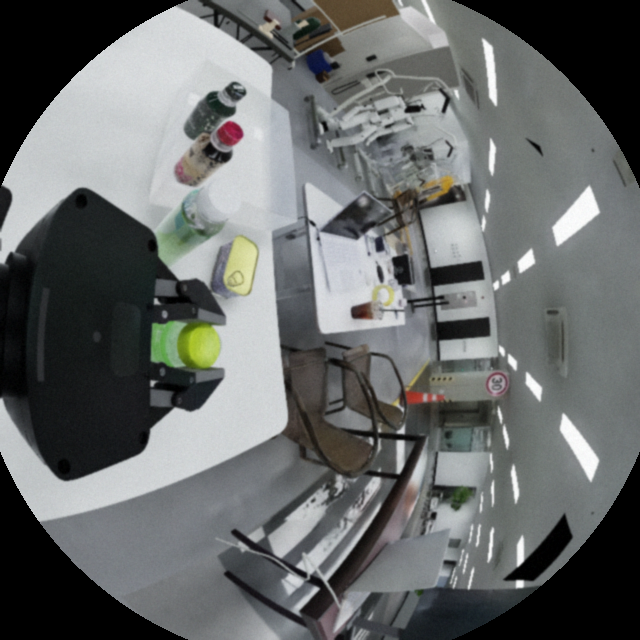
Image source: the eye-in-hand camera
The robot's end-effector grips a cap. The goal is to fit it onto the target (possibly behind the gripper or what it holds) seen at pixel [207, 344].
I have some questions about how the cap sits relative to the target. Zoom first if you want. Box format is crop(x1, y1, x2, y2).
crop(100, 270, 240, 410)
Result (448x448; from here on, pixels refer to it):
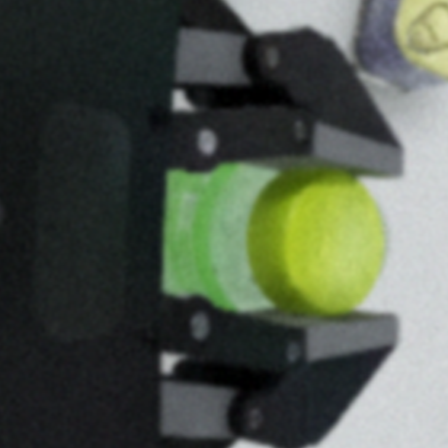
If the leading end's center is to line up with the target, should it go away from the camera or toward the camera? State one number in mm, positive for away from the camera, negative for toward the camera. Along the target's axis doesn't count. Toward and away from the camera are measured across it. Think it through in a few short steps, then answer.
Leading end at (302, 241), target at (344, 239)
Gap along the axis ≈ 8.7 mm
Pushed straight on, it lands at (285, 241)
Its miss has a component of 58.7 px toward the camera
Scale that way ≈ 3.82 px/mm
Offset = 58.7 / 3.82 = 15.4 mm
=> 15.4
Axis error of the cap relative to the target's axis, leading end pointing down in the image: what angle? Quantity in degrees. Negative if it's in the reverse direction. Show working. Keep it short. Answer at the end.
Leading end at (302, 241)
10 mm back along its center line: (333, 242)
If it were straight, that would be at (323, 241)
The difference has a component of 1.7 px down in the image
At about 5.01 px/mm, that's 1.7 / 5.01 = 0.3 mm
Its rear end leans asin(0.3 / 10) = 2° that way, so its leading end points up in the image
=> -2
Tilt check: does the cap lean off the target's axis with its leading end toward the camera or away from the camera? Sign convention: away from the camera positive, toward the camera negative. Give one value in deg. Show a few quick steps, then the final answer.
Leading end at (302, 241)
10 mm back along its center line: (333, 242)
If it were straight, that would be at (323, 241)
The difference has a component of 10.8 px away from the camera
At about 4.25 px/mm, that's 10.8 / 4.25 = 2.5 mm
Its rear end leans asin(2.5 / 10) = 14° that way, so its leading end points toward the camera
=> -14
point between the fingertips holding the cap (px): (348, 244)
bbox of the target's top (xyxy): [294, 182, 389, 295]
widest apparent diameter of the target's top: 114 px
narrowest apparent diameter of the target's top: 94 px
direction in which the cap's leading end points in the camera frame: [-0.95, 0.05, 0.32]
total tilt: 15°
